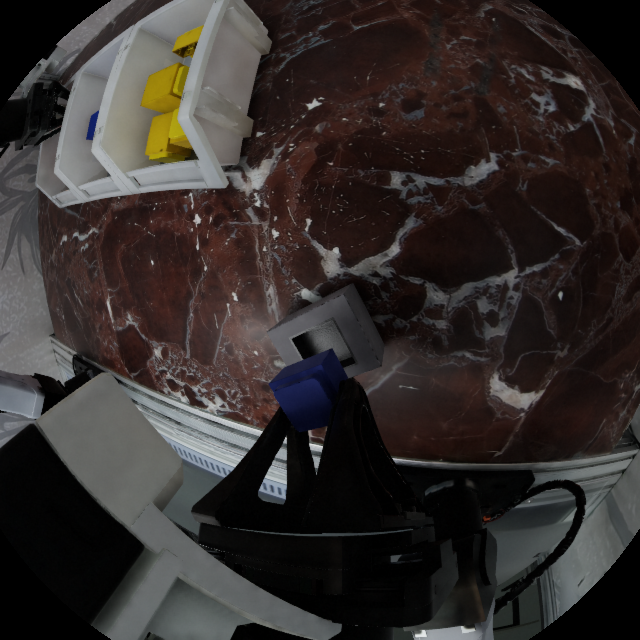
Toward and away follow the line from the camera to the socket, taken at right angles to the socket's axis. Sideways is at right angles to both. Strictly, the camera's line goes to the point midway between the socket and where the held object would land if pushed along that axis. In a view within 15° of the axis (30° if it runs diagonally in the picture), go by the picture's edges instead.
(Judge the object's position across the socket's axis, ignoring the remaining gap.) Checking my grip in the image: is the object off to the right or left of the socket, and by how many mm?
Right, 9 mm
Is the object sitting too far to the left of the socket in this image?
No
